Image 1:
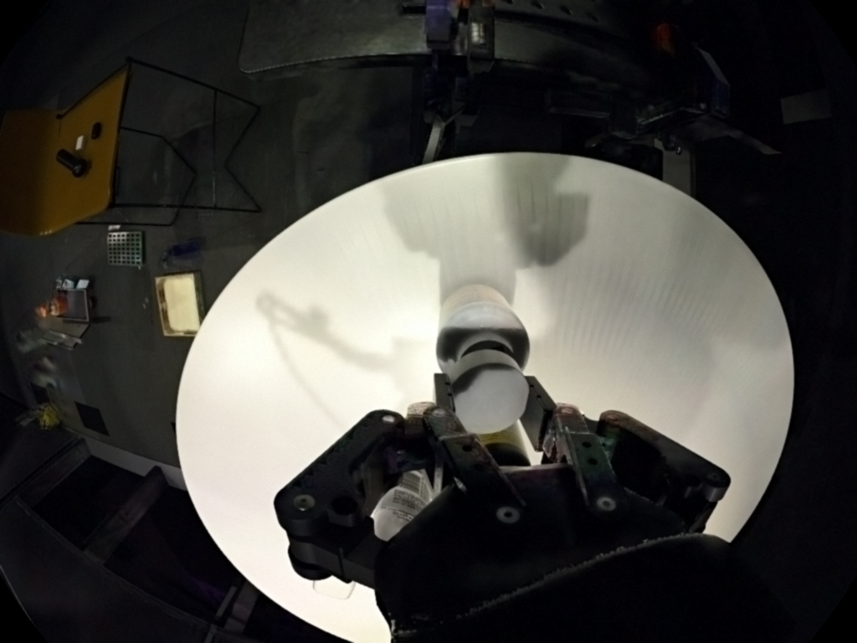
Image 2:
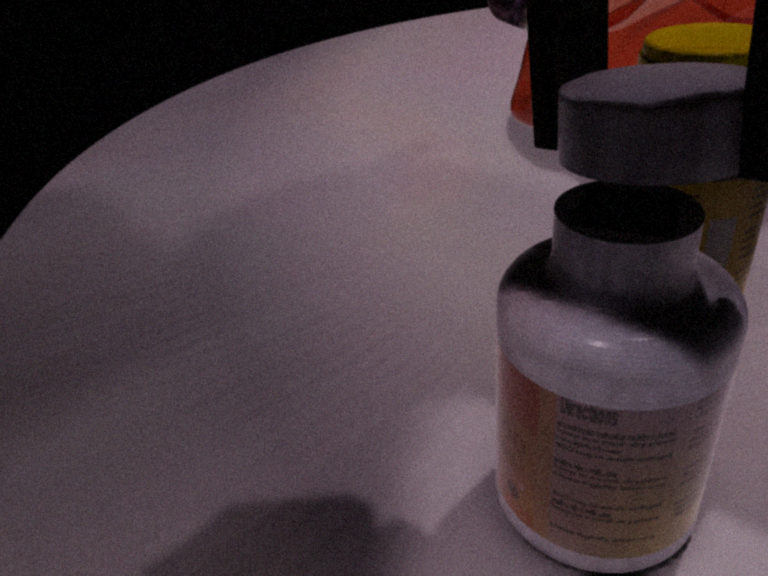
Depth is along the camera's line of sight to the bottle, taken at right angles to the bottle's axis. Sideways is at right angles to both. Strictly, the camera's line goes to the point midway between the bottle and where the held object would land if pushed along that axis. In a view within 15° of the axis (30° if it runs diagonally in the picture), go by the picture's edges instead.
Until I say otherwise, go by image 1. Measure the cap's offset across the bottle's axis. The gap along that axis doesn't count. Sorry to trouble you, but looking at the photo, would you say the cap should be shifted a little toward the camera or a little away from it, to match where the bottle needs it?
toward

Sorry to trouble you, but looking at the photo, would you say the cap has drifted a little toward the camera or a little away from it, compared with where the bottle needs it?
away

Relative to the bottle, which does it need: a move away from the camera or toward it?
toward

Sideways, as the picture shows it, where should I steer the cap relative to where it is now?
Further right

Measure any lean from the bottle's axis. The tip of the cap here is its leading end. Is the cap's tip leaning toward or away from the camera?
It's leaning toward the camera.

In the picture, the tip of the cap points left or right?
left

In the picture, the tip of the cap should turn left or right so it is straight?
right
